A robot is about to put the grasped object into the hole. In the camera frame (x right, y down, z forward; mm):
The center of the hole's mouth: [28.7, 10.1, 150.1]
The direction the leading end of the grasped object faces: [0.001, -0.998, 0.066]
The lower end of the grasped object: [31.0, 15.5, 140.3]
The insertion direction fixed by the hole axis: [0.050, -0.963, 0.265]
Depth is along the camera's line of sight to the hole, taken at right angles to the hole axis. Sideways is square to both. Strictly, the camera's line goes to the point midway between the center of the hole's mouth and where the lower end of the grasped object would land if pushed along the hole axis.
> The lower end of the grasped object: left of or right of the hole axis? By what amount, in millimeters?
right, 4.2 mm
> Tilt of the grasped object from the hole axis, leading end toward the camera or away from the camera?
toward
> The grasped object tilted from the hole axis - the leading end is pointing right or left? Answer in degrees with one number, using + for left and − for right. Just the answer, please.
0
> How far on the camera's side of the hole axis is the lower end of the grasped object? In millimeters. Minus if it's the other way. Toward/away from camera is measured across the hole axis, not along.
+7.3
